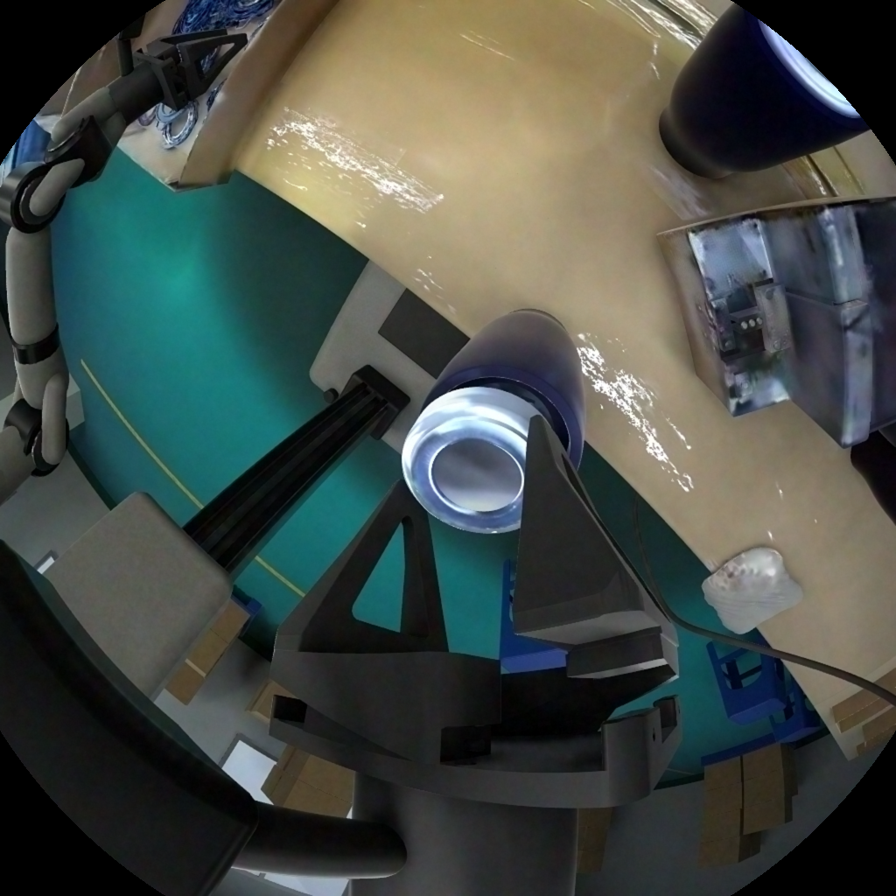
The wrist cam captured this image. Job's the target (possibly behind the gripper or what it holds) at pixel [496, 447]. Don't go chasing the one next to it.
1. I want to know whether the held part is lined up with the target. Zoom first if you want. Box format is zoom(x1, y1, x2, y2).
zoom(370, 270, 650, 550)
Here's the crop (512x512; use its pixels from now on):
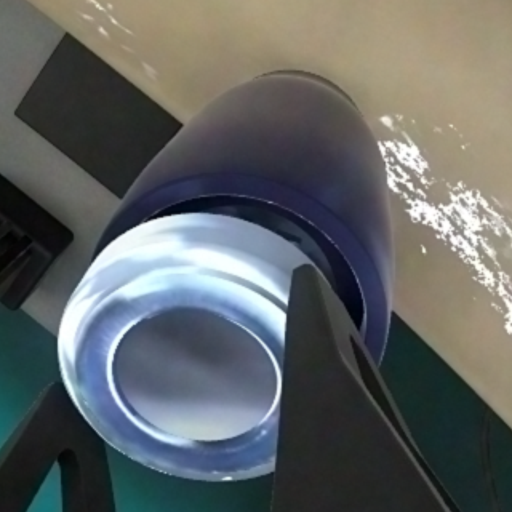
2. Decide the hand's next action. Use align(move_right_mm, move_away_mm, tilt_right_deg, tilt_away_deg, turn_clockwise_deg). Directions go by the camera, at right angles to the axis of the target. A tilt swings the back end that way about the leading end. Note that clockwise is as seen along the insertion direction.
align(3.7, -0.3, -3, -2, 0)
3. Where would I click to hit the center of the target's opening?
(230,324)
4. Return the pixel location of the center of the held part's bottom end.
(207,340)
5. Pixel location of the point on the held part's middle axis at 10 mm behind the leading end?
(199,367)
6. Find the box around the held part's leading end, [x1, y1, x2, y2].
[77, 213, 344, 441]
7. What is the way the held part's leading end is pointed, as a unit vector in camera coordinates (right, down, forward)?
[0.24, -0.54, 0.81]
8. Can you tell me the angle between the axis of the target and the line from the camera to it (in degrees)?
31
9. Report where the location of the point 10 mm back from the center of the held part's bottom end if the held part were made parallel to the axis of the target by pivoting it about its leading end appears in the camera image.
(197,365)
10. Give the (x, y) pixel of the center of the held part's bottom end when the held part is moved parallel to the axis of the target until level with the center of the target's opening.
(215,319)
